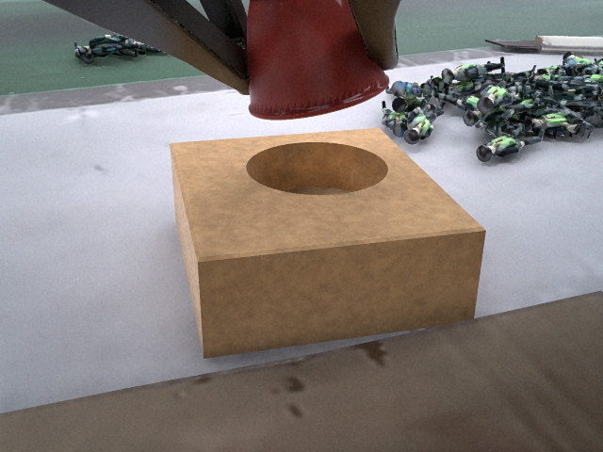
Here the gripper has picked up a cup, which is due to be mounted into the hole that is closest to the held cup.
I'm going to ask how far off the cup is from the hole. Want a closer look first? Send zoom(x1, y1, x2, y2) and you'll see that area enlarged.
zoom(110, 0, 440, 330)
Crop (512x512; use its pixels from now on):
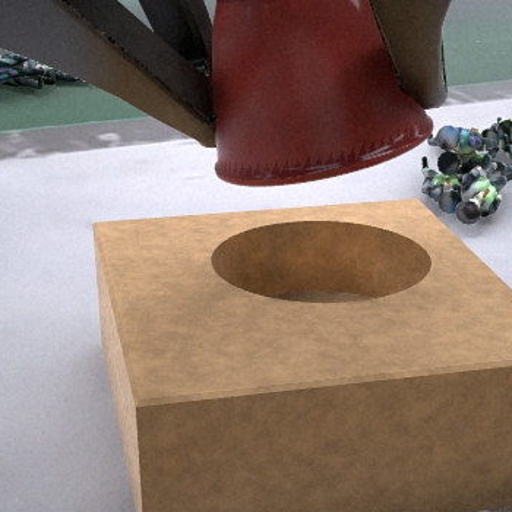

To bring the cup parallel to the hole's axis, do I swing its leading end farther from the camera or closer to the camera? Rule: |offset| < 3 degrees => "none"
none

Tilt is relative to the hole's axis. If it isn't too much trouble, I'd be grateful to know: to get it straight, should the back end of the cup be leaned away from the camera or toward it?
Toward
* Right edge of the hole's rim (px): (431, 260)
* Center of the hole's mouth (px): (321, 258)
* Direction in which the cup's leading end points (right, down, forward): [0.21, 0.89, 0.39]
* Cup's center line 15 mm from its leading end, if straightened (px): (325, 63)
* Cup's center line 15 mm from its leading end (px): (306, 64)

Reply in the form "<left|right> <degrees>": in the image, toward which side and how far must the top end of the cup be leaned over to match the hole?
right 13
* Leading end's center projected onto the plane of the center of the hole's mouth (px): (322, 258)
